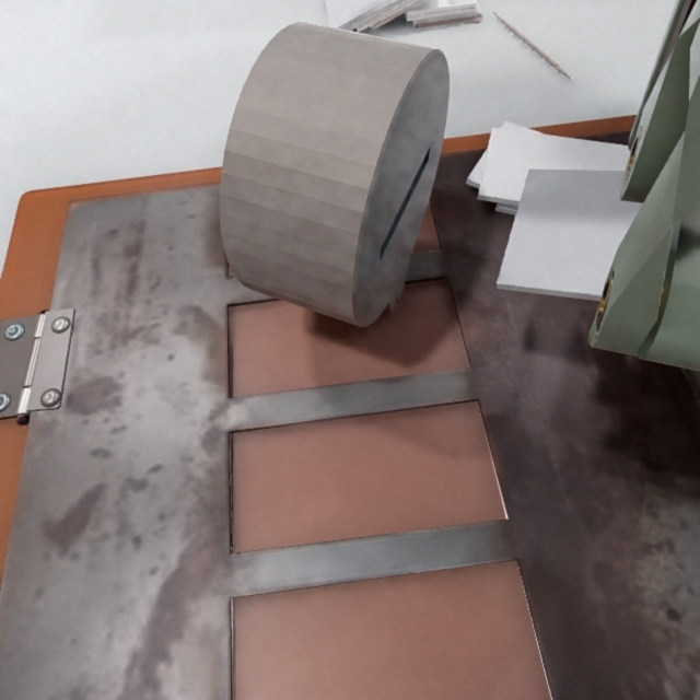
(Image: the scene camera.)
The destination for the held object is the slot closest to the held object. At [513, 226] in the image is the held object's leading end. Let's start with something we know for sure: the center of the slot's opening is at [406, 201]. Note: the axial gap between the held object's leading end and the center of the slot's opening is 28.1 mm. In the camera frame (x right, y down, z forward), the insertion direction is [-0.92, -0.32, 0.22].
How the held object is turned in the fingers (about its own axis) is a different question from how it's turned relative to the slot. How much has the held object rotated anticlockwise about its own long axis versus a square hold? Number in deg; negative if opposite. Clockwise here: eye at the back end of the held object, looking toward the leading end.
-1
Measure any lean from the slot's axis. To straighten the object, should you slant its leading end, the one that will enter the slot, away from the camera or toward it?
toward
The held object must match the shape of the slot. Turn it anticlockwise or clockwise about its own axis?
Clockwise
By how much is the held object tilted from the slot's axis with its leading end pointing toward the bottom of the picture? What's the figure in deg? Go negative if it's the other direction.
11
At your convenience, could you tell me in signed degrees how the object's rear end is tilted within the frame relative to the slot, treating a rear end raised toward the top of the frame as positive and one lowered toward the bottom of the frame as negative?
+11°
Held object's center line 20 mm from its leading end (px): [602, 232]
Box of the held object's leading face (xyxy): [496, 168, 529, 288]
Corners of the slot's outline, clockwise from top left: [430, 146], [428, 159], [380, 261], [380, 249]
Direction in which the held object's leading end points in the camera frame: [-0.89, -0.17, 0.43]
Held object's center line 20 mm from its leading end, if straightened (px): [596, 249]
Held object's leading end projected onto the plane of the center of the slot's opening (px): [406, 196]
